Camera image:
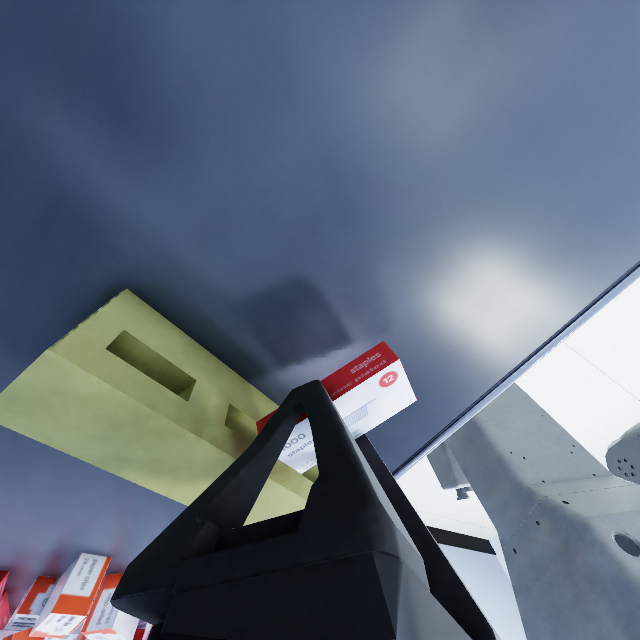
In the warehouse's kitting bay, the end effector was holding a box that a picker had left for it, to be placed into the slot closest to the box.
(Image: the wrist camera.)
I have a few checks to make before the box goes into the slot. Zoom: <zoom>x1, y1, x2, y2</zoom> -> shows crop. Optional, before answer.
<zoom>190, 310, 440, 560</zoom>
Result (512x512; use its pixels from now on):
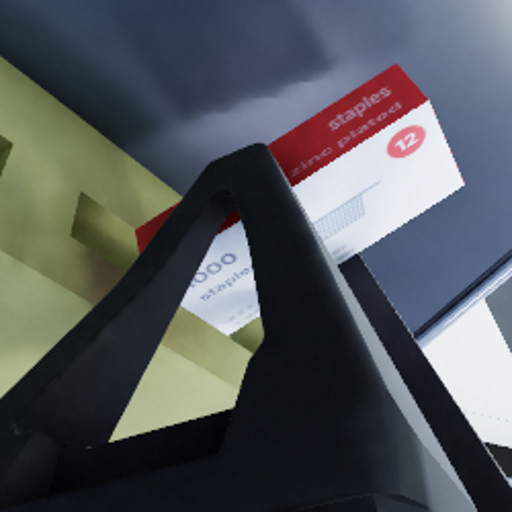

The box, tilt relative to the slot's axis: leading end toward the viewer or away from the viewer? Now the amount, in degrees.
13° toward

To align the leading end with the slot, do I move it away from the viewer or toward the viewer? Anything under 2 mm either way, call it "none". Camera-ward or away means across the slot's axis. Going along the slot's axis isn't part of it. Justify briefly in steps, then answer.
Leading end at [182, 285], slot at [131, 249]
Gap along the axis ≈ 12.0 mm
Pushed straight in, it lands at [143, 310]
Its miss has a component of 15.6 px toward the viewer
Scale that way ≈ 2.66 px/mm
Offset = 15.6 / 2.66 = 5.9 mm
So: away

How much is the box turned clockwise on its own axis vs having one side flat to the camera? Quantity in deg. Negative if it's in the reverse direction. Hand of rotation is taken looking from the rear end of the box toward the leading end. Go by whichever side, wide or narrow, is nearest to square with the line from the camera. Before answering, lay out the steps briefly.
Across its leading end, its midline runs from [176, 261] to [189, 312]
Square to the camera, that would run from [169, 259] to [196, 312]
So it's rolled about 33° clockwise
So: 33

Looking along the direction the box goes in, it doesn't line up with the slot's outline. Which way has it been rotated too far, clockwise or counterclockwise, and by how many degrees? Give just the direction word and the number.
counterclockwise 11

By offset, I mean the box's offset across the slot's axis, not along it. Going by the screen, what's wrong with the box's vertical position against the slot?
It's low

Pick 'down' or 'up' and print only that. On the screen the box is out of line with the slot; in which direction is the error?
down

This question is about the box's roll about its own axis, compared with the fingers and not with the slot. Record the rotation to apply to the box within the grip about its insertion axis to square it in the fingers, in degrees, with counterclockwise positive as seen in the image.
-15°

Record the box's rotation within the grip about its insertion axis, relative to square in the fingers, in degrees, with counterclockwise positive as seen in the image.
+15°
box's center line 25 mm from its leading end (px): [275, 226]
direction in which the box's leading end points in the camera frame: [-0.84, 0.54, 0.00]
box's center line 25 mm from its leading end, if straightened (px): [270, 232]
